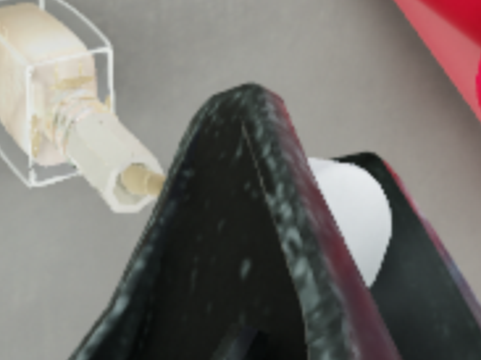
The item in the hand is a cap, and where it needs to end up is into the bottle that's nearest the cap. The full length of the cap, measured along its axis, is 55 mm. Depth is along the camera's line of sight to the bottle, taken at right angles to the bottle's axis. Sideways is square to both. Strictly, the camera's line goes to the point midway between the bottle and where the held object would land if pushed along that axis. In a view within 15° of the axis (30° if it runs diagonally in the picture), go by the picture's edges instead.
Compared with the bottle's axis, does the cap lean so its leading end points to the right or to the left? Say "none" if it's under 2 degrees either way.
left

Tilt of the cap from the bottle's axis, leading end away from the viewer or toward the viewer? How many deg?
16.7 degrees away

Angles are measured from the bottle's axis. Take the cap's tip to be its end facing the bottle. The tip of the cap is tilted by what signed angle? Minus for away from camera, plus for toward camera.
-16.7°

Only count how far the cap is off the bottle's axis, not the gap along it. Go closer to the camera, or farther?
Farther.

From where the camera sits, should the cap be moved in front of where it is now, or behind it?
behind

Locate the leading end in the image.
[125, 177]

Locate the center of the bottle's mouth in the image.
[134, 184]

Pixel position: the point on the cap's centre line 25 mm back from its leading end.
[205, 197]

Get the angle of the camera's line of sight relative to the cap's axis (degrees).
27.1

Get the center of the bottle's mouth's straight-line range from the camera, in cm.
16.1 cm

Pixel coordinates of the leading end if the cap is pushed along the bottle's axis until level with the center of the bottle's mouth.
[115, 165]
